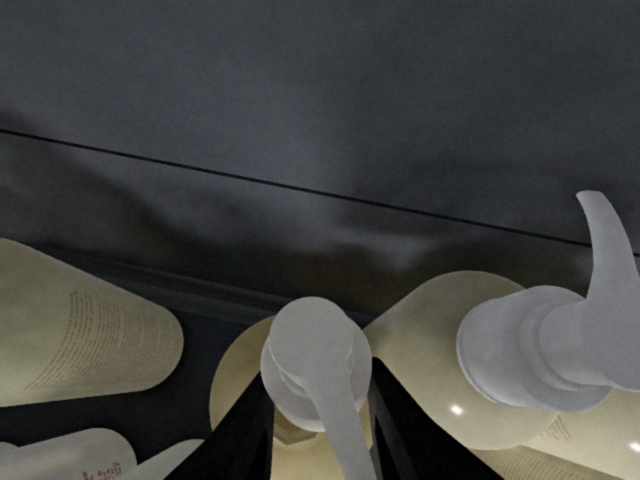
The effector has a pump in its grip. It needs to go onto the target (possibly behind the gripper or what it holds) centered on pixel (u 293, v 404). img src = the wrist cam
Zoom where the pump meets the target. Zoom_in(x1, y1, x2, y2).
zoom_in(230, 230, 480, 480)
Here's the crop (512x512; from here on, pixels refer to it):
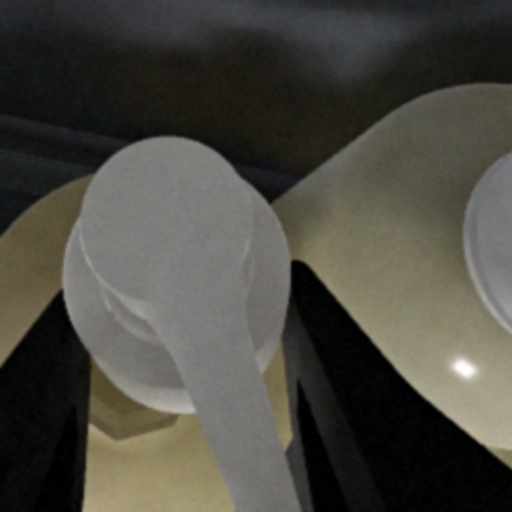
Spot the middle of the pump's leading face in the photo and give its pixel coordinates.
(184, 301)
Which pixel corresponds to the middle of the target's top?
(129, 358)
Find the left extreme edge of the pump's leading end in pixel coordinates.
(84, 303)
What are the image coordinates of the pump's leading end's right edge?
(284, 299)
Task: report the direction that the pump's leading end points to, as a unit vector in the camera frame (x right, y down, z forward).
[0.05, 0.53, 0.85]
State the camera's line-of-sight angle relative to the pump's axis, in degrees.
13°
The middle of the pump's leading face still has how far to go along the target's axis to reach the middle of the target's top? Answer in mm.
Hard to tell from nearly end-on: roughly 6 to 21 mm. A look from the side would help.
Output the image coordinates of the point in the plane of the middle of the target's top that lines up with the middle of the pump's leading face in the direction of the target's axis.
(181, 300)
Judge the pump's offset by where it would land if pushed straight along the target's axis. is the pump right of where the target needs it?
yes
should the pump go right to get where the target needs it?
no
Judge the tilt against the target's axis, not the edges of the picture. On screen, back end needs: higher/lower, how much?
Lower, 13°
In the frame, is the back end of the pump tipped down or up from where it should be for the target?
up
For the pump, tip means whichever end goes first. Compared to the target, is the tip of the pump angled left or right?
Right.
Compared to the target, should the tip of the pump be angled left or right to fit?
Left.
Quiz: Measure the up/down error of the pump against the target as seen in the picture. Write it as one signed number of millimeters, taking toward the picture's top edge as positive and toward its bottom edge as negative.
+8.8 mm
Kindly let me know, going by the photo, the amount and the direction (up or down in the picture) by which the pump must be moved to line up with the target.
Down, 8.8 mm
